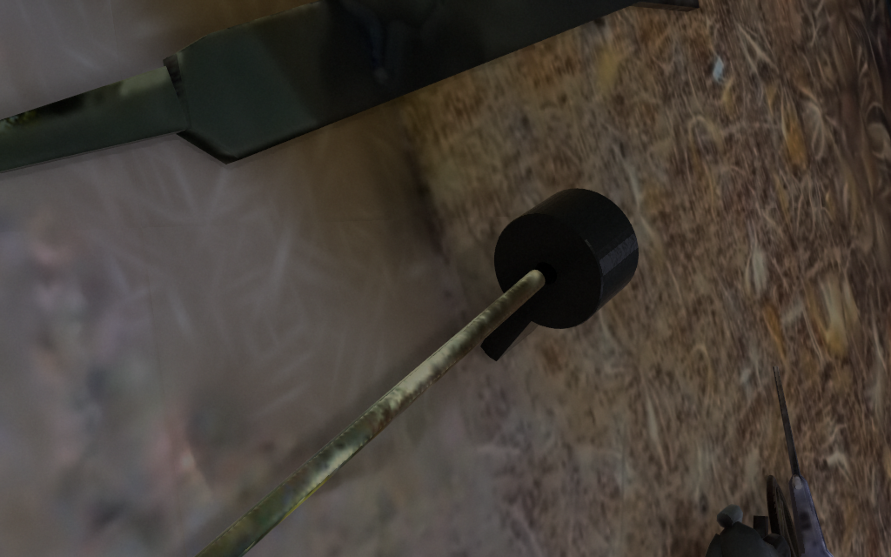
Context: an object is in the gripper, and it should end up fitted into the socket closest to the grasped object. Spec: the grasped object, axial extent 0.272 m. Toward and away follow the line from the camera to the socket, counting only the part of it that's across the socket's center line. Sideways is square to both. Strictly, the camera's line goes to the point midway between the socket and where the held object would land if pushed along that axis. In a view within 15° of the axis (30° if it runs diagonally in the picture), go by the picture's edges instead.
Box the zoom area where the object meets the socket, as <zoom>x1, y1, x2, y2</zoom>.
<zoom>440, 210, 570, 340</zoom>
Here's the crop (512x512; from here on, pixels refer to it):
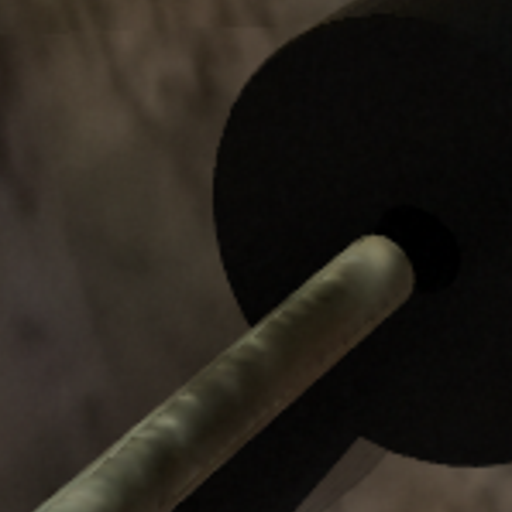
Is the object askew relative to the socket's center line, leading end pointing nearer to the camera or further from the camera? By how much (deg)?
nearer, 4°
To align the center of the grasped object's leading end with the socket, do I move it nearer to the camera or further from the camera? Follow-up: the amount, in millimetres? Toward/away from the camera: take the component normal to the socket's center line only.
nearer, 2 mm
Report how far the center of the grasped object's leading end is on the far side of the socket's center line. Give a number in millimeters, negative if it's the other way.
+2
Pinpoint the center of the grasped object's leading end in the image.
(381, 270)
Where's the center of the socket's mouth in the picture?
(417, 249)
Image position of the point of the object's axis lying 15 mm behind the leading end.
(240, 376)
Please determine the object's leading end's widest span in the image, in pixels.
78 px
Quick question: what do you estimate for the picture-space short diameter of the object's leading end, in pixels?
57 px
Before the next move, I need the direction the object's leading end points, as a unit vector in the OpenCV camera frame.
[0.60, -0.40, 0.69]
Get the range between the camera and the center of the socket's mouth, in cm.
23.2 cm
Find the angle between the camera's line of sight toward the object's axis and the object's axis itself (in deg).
42°
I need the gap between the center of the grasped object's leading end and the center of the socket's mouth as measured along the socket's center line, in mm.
2 mm
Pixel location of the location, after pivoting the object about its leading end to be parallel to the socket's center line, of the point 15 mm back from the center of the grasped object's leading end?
(249, 369)
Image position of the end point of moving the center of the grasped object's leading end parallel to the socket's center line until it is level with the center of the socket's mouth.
(397, 258)
